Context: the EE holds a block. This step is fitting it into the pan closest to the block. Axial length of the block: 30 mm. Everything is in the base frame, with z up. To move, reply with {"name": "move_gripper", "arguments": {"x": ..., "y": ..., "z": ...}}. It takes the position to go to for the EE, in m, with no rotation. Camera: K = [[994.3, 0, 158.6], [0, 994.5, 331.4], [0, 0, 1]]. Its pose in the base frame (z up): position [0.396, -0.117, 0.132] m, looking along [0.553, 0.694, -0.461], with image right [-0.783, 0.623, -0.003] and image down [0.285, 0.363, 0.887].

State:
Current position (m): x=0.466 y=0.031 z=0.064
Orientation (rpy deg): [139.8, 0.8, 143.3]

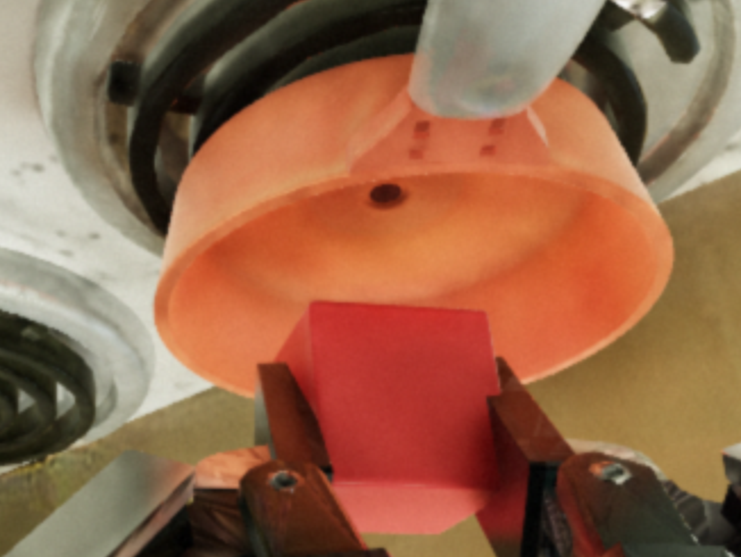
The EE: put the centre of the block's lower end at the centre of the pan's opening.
{"name": "move_gripper", "arguments": {"x": 0.463, "y": 0.040, "z": 0.055}}
